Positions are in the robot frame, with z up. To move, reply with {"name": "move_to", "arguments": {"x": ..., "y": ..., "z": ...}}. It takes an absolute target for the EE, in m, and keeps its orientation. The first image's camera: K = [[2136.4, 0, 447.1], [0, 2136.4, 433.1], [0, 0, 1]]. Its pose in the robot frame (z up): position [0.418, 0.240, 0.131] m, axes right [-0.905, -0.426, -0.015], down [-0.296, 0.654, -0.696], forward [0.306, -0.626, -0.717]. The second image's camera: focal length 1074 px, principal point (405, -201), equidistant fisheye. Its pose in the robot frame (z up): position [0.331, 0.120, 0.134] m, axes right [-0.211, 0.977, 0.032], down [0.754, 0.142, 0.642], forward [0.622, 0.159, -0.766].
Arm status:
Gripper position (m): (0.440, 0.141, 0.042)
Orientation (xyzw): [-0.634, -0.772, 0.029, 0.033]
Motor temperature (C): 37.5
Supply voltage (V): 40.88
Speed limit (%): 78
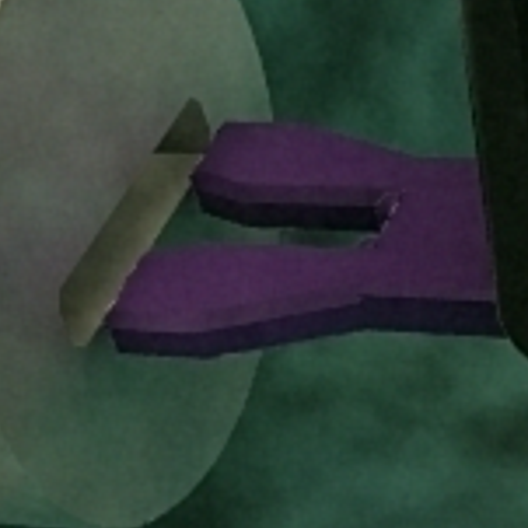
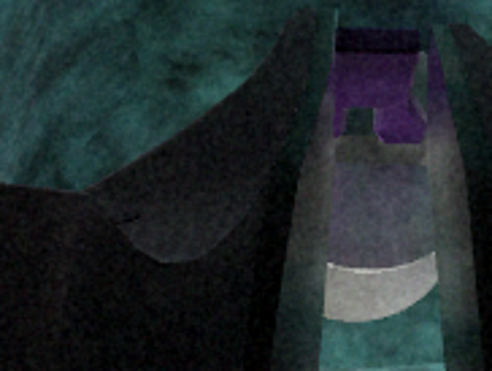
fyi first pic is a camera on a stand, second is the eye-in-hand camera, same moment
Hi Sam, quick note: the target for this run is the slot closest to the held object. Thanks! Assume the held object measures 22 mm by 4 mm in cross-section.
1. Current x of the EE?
0.440 m
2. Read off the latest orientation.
[-0.634, -0.772, 0.029, 0.033]
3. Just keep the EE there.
{"name": "move_to", "arguments": {"x": 0.440, "y": 0.141, "z": 0.042}}
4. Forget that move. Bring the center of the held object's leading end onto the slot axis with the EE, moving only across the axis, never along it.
{"name": "move_to", "arguments": {"x": 0.440, "y": 0.143, "z": 0.044}}
